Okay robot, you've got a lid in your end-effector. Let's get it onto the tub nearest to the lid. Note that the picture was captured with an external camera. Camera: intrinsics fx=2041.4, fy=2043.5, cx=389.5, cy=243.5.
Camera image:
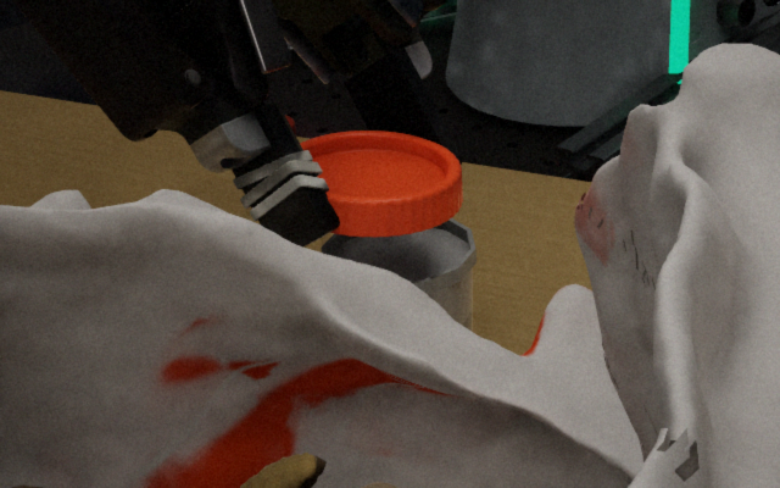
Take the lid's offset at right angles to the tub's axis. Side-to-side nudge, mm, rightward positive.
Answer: 6 mm
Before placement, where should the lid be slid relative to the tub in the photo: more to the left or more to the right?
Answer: It should be slid more to the right.
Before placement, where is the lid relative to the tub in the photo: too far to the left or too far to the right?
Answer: It's too far to the left.
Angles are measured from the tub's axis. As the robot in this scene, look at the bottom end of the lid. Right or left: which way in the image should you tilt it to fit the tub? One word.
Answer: right
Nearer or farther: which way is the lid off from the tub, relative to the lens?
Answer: Nearer
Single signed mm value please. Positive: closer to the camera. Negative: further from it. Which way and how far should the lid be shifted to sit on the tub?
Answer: -13
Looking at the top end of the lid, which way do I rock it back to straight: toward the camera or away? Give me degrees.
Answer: Toward the camera, 2°
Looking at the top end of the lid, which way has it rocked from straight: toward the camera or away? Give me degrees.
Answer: Away from the camera, 2°
